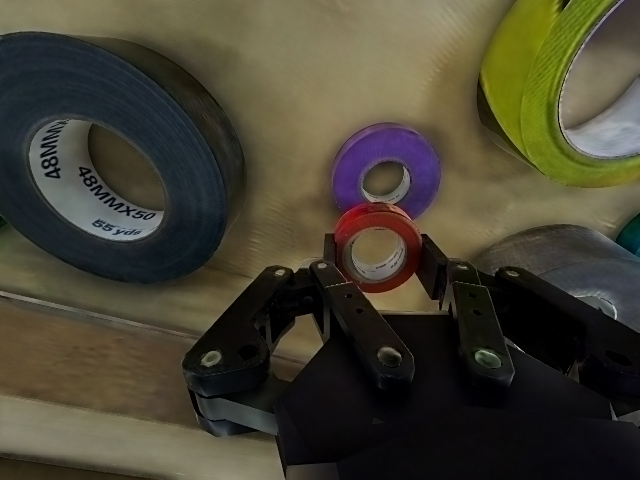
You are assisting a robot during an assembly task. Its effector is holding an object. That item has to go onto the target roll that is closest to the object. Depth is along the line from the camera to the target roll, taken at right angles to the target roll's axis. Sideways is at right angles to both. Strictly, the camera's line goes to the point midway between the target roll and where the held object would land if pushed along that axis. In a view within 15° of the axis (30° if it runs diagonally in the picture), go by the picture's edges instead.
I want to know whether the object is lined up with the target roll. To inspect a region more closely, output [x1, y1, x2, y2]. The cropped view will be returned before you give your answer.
[260, 110, 490, 340]
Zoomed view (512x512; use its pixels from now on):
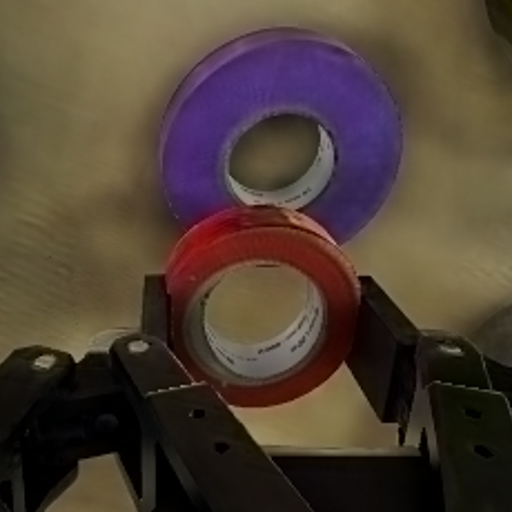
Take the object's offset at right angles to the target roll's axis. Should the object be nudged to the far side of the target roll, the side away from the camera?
No
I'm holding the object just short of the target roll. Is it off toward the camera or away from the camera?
It's off away from the camera.
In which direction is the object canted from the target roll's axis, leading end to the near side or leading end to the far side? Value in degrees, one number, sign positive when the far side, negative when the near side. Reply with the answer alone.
7
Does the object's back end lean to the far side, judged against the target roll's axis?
No
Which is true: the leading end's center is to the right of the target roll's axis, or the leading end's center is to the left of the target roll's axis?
Left
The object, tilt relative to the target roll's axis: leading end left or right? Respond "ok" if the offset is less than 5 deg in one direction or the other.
ok
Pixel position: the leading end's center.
(251, 294)
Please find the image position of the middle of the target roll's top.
(281, 166)
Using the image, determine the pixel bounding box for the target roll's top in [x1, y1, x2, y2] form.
[162, 41, 402, 267]
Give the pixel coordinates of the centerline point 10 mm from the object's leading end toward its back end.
(257, 311)
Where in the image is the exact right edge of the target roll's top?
(404, 123)
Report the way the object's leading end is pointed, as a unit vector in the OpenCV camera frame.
[0.02, -0.43, 0.90]
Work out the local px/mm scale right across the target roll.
3.4
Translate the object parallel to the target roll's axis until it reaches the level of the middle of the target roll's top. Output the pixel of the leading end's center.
(236, 228)
